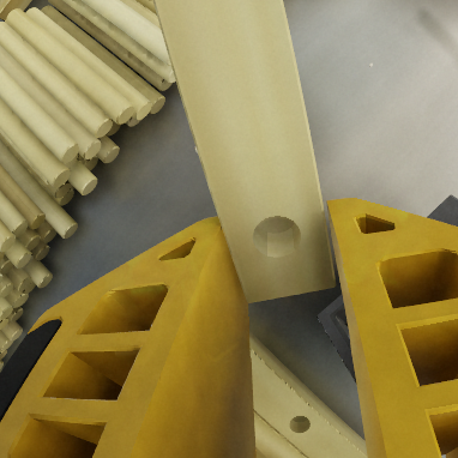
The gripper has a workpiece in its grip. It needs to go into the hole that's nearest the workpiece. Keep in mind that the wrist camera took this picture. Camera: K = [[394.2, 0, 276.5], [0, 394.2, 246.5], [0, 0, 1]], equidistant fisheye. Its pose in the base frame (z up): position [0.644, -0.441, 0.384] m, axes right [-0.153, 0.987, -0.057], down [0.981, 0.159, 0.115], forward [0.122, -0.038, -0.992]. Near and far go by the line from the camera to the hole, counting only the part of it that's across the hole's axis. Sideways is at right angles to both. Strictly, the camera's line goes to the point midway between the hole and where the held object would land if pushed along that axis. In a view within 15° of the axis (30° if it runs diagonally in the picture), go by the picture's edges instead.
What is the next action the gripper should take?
Swing the workpiece's rear end 27.6 deg toward the bottom of the picture and 4.1 deg further from the camera, pivoting on its leading end. Twist it 15.0 deg anticlockwise, as seen from its rear end. Move the workpiece 6.5 mm toward the top of the picture and 11.2 mm further from the camera. Then slide it straight in.
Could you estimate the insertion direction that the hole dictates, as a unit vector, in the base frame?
[0.52, 0.68, -0.52]
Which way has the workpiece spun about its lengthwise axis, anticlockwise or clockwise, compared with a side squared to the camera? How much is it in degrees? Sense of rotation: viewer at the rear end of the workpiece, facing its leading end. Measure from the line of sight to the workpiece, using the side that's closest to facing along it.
5.0 deg clockwise
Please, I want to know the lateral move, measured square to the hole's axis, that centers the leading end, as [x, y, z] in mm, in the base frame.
[-7.7, -1.9, -10.3]
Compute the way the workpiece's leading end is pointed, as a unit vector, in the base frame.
[0.83, 0.31, -0.46]
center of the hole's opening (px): (368, 310)
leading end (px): (289, 274)
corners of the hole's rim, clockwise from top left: (334, 314), (380, 274), (406, 304), (355, 347)
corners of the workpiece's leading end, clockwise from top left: (249, 262), (327, 247), (336, 288), (247, 304)
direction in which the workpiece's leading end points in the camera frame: [0.21, 0.81, 0.54]
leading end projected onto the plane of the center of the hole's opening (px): (375, 348)
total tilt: 27.9 deg
